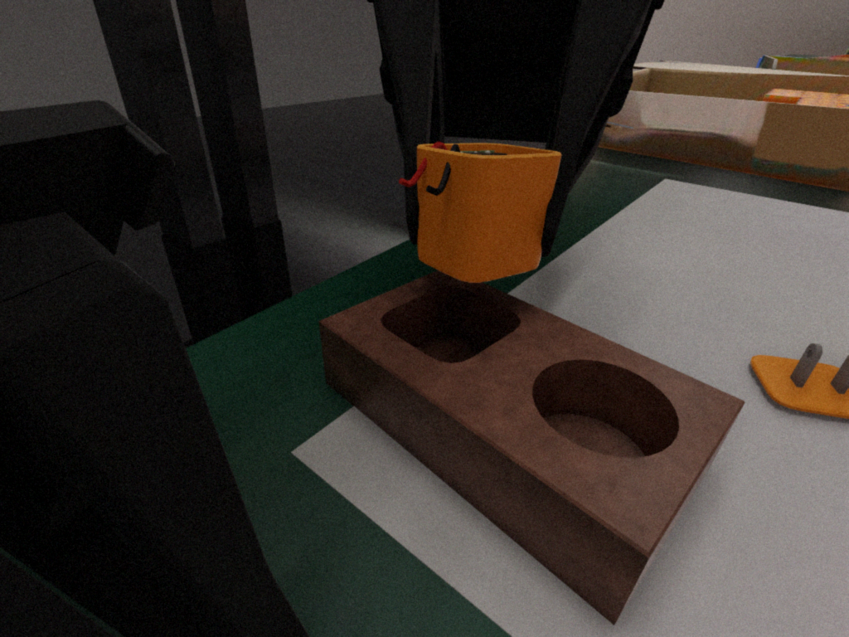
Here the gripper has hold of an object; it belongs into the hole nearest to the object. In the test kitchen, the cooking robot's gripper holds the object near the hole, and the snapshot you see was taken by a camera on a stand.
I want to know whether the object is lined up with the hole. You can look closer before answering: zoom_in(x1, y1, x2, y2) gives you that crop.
zoom_in(290, 60, 670, 440)
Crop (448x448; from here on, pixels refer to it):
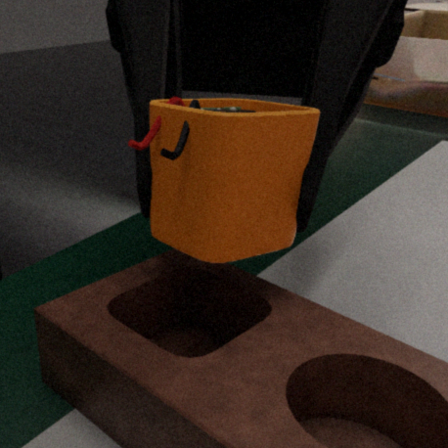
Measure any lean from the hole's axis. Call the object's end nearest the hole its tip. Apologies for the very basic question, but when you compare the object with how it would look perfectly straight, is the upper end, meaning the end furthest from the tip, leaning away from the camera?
Yes
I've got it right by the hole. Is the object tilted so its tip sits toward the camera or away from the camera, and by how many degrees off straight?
Tip toward the camera, 7°
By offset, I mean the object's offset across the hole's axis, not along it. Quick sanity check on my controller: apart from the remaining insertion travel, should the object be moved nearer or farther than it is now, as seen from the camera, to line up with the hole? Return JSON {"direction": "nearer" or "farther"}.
{"direction": "nearer"}
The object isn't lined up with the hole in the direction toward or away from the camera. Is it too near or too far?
Too far
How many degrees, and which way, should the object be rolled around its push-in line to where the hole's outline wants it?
9° counterclockwise.
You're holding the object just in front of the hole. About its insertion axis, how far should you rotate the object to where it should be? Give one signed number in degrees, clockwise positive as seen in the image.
-9°
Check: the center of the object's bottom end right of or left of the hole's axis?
right
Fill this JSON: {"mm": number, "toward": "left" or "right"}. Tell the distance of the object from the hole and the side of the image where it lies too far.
{"mm": 6.9, "toward": "right"}
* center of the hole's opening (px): [189, 306]
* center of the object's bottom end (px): [220, 241]
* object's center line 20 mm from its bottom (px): [228, 164]
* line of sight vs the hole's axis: 58°
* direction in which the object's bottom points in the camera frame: [-0.04, 0.90, 0.43]
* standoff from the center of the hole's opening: 17.0 mm
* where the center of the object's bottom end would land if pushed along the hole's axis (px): [215, 295]
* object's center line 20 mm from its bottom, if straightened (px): [227, 167]
